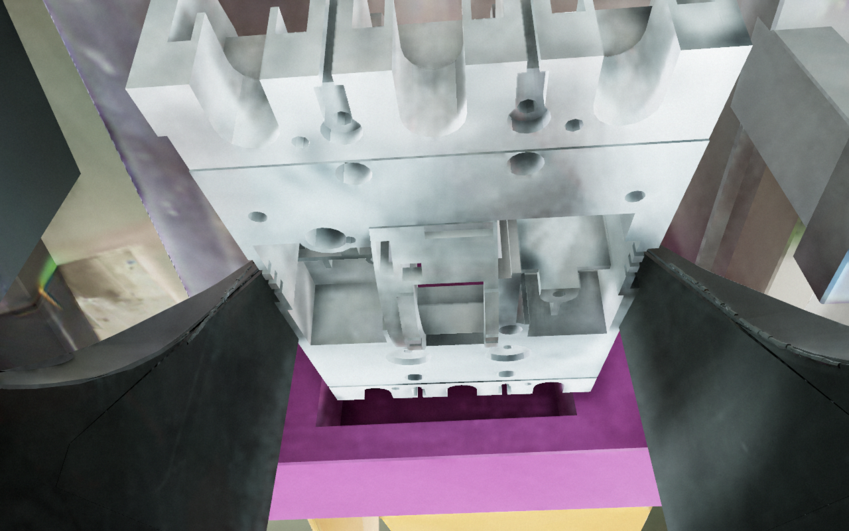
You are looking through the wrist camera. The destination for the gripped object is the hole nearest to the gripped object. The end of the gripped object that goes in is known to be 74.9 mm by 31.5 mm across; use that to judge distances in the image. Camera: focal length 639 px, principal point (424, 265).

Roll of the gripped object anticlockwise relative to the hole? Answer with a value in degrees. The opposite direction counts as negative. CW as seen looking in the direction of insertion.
-1
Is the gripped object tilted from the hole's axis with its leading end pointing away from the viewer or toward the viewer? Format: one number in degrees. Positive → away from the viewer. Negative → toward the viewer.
16
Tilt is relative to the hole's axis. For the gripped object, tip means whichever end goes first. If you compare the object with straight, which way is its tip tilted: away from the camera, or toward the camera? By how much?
Away from the camera, 16 degrees
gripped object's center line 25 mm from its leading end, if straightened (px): (456, 292)
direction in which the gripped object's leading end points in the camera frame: [0.08, 0.48, 0.88]
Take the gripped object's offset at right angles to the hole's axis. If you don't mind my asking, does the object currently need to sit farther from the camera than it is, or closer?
closer
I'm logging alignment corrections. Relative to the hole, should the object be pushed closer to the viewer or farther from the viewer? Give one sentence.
It should be pushed closer to the viewer.
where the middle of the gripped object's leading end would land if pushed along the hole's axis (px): (461, 364)
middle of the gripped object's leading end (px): (460, 347)
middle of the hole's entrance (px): (443, 373)
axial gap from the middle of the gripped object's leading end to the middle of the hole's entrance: 9 mm
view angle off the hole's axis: 35 degrees
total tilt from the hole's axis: 16 degrees
